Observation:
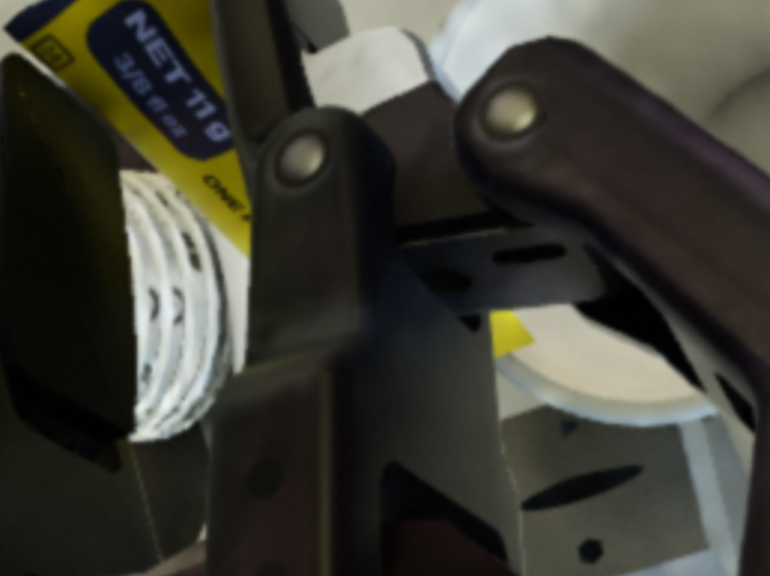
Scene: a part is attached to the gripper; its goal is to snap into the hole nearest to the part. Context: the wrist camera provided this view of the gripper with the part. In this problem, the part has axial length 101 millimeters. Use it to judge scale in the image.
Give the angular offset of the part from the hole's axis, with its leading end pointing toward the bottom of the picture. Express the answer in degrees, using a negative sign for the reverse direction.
+4
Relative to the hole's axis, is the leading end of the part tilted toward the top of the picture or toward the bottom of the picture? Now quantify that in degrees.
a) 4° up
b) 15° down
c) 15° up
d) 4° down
d
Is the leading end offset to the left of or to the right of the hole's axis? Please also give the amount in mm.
0.9 mm right
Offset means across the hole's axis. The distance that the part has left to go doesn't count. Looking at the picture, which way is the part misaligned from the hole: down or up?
Down
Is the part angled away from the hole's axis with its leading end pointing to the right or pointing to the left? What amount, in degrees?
1° right
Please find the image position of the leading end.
[457, 370]
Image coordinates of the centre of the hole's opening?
[579, 487]
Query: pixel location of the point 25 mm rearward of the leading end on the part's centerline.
[388, 293]
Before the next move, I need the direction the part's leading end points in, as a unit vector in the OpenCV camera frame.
[0.56, 0.58, 0.60]
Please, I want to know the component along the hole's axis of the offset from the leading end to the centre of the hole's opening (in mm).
67.9
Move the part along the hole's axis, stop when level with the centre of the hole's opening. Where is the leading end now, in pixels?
[585, 501]
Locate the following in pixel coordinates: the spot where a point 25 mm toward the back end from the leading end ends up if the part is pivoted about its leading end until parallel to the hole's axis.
[391, 302]
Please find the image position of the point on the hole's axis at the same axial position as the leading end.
[450, 354]
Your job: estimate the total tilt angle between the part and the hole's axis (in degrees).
4
